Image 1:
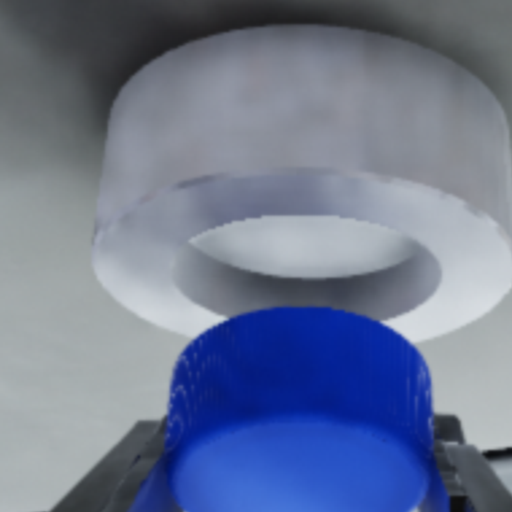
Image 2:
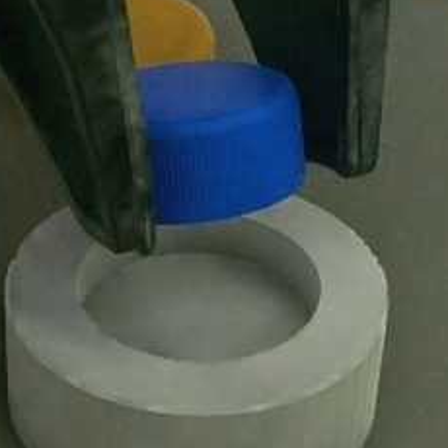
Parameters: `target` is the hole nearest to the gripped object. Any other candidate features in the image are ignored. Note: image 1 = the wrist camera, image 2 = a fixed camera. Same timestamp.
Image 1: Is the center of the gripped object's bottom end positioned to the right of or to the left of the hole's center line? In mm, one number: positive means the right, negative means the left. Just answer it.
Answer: -0.2
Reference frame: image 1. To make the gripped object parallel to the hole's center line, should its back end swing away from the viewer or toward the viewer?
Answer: Away
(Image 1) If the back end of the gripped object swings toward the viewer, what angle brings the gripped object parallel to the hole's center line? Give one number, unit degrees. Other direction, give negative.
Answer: -15.7
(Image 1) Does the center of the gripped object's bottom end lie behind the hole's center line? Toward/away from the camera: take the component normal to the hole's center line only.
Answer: No
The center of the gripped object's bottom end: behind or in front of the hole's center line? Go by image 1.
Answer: In front
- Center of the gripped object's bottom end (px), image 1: (302, 388)
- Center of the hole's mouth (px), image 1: (306, 278)
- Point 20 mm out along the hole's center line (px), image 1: (302, 429)
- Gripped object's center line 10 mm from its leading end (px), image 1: (300, 461)
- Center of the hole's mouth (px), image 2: (199, 281)
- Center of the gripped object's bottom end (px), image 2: (193, 181)
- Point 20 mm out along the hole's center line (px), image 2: (205, 165)
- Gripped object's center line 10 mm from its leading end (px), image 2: (187, 113)
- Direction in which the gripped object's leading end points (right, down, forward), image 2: [0.06, 0.94, 0.33]
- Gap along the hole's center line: 15.8 mm
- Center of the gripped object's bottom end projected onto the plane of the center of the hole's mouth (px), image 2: (189, 271)
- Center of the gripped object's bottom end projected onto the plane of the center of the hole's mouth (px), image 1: (305, 269)
